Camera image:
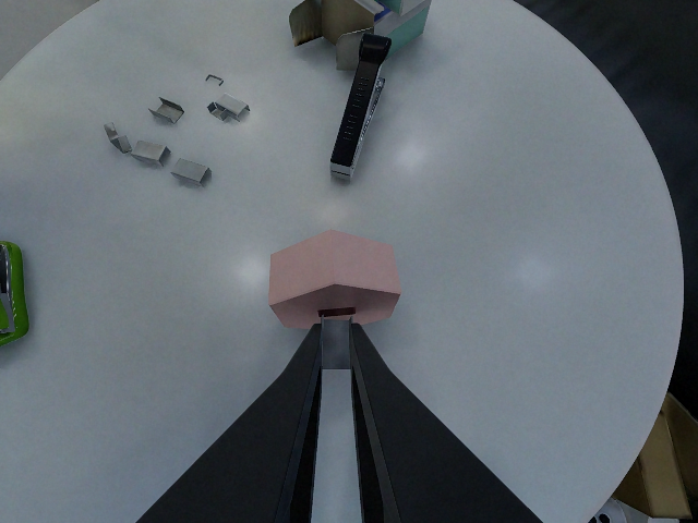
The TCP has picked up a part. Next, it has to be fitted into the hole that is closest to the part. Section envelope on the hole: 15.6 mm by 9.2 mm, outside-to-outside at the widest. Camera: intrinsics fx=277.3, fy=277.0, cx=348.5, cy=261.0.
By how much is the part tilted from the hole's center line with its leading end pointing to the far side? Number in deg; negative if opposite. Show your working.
If it were straight, the part would be seen about 72° from end-on
It's seen about 71° from end-on
Its rear end leans 72 - 71 = 1° to the near side, so its leading end points to the far side
Answer: 1
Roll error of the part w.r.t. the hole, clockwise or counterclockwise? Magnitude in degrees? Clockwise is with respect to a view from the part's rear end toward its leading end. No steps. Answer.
Clockwise, 11°
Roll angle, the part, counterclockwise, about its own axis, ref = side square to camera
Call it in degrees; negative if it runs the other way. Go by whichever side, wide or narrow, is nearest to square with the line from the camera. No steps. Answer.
-10
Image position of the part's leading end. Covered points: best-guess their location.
[336, 317]
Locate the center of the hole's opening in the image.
[337, 312]
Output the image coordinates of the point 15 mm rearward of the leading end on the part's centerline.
[336, 355]
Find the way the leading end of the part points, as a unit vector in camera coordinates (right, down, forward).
[-0.03, -0.86, 0.51]
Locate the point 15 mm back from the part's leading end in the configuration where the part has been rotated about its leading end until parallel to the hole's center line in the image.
[339, 355]
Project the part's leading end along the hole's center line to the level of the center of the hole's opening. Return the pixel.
[335, 312]
